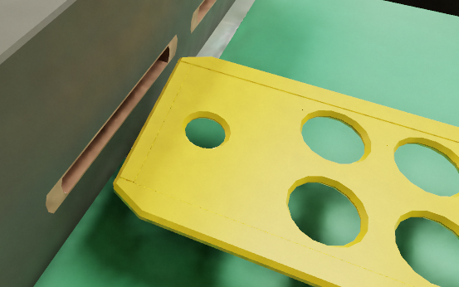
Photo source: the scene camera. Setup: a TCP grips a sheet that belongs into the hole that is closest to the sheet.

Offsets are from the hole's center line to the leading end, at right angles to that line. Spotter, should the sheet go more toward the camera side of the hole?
No
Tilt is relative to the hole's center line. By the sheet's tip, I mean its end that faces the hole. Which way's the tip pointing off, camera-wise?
Toward the camera.
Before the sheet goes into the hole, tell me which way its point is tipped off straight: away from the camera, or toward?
Toward
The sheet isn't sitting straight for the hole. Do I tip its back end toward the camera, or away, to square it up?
Toward
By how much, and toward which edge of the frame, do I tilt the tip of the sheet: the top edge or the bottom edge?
2° toward the top edge
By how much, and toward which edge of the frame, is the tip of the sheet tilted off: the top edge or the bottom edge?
2° toward the bottom edge
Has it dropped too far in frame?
No
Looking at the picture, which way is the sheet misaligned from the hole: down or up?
Up
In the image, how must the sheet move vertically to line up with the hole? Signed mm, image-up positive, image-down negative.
-1.4 mm
